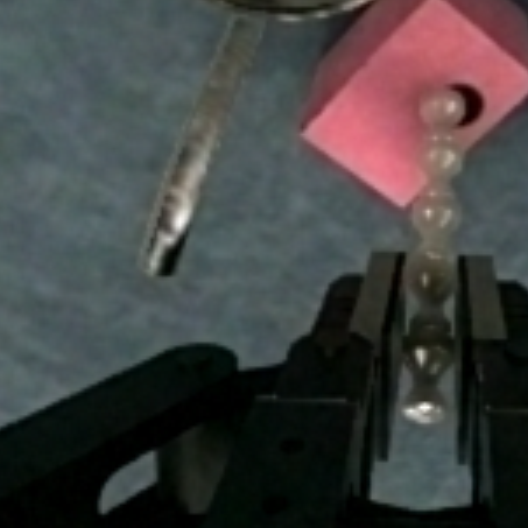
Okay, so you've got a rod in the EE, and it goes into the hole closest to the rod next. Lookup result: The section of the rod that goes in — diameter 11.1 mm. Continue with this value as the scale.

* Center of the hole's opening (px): (459, 105)
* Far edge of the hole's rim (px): (459, 126)
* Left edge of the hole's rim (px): (435, 106)
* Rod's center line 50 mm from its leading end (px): (432, 277)
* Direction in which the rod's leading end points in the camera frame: [0.07, -0.77, 0.64]
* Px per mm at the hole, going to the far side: 3.5
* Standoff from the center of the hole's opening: 2 mm
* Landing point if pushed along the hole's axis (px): (442, 96)
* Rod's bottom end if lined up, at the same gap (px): (459, 109)
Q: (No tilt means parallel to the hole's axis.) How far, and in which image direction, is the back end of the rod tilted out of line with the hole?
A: 3° to the left
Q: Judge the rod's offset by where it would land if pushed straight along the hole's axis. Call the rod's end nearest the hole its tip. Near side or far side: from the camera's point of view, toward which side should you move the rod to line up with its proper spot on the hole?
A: Far side
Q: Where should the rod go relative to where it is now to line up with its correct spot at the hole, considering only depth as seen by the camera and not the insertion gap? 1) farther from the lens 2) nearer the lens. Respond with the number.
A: 1
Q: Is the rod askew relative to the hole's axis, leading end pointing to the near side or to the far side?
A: Near side
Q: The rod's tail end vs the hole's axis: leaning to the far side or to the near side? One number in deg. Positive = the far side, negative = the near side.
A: +18
